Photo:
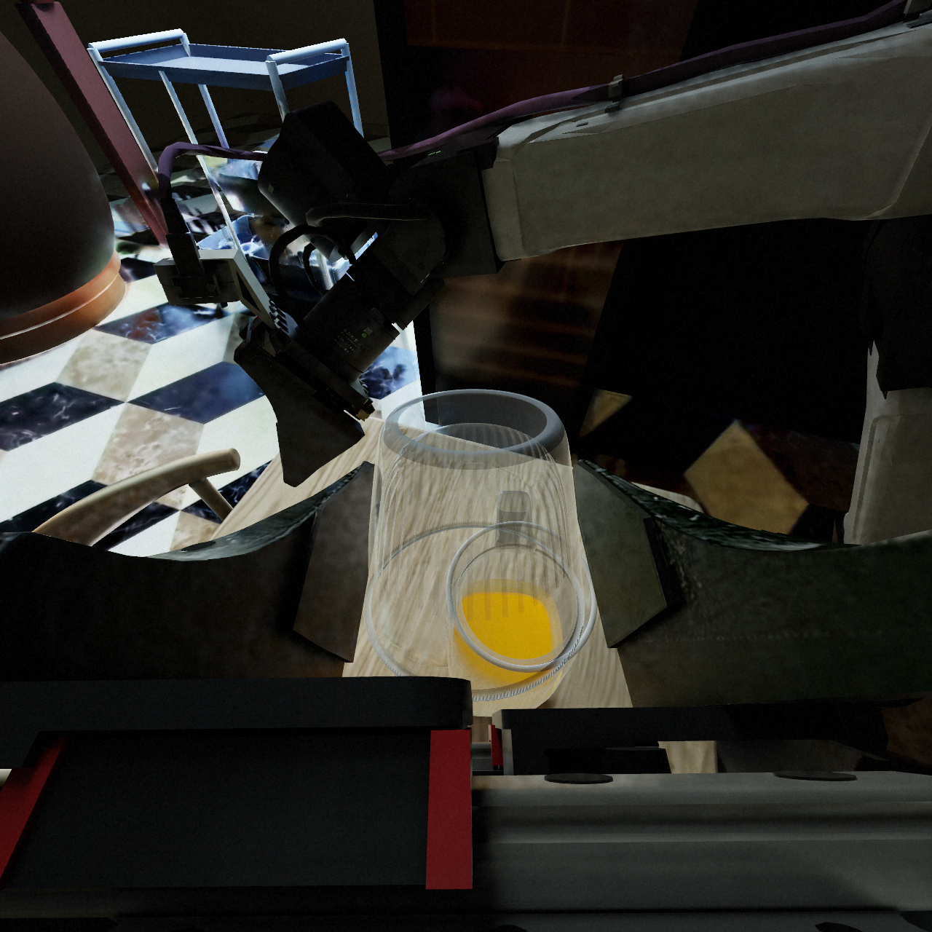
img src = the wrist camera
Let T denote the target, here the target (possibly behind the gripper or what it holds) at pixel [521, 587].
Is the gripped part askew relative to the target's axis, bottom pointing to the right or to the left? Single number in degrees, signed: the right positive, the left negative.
+7
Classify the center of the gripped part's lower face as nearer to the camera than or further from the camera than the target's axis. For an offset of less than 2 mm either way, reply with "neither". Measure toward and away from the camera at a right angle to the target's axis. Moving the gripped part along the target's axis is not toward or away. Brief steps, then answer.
Bottom at [473, 592], target at [521, 587]
Gap along the axis ≈ 32.4 mm
Pushed straight on, it lands at [472, 614]
Its miss has a component of 39.0 px nearer to the camera
Scale that way ≈ 2.03 px/mm
Offset = 39.0 / 2.03 = 19.2 mm
So: nearer
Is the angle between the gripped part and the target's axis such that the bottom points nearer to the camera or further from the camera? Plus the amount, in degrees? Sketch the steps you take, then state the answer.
If it were straight, the gripped part would be seen about 18° from end-on
It's seen about 42° from end-on
Its top leans 42 - 18 = 24° further from the camera, so its bottom points nearer to the camera
So: 24° nearer
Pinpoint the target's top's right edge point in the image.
[598, 606]
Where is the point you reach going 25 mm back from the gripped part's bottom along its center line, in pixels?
[473, 546]
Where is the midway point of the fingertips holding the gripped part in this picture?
[473, 458]
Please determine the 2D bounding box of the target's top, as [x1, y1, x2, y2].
[446, 520, 597, 672]
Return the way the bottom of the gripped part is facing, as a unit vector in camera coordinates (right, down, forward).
[0.02, 0.87, 0.50]
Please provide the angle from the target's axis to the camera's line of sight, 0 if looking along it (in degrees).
20
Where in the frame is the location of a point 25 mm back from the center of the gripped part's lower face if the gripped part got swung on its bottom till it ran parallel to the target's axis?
[474, 570]
